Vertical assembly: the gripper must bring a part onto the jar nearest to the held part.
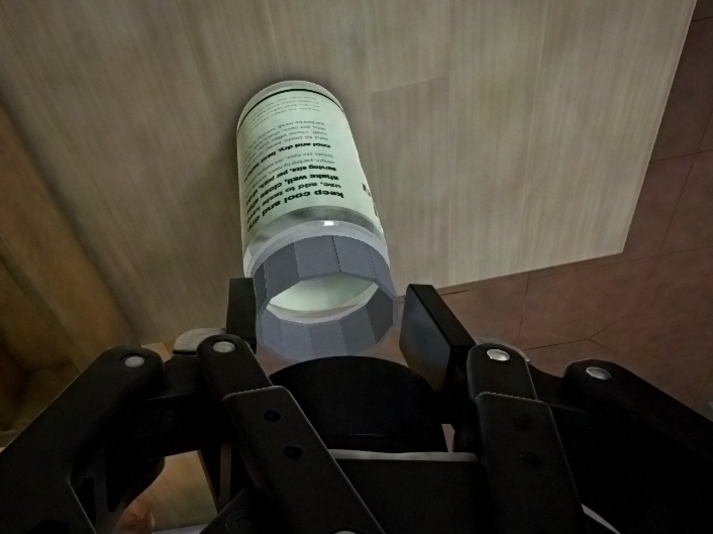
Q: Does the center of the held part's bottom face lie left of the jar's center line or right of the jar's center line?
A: Left

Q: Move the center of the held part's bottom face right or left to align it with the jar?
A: Right

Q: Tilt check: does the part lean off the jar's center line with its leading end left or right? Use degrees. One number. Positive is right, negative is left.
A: +4

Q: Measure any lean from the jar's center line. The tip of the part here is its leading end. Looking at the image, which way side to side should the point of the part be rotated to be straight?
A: Left

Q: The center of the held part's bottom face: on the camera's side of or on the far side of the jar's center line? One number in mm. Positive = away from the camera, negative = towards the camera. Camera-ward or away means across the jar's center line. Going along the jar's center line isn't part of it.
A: -0.4

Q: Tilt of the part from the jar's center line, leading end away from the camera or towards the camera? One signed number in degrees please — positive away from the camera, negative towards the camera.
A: -1

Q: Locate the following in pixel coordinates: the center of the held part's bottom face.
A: (337, 410)

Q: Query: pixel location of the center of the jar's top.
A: (327, 322)

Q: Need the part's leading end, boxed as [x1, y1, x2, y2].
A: [243, 355, 434, 453]

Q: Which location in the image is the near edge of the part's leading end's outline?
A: (326, 356)

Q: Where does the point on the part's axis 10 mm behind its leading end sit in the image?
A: (342, 447)

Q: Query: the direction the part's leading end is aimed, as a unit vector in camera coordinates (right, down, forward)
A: [0.01, -0.70, 0.72]

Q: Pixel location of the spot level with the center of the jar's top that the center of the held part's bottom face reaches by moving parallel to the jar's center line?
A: (321, 322)

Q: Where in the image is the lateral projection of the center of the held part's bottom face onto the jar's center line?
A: (344, 409)

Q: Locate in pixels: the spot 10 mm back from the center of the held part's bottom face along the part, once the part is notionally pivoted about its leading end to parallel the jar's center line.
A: (344, 446)
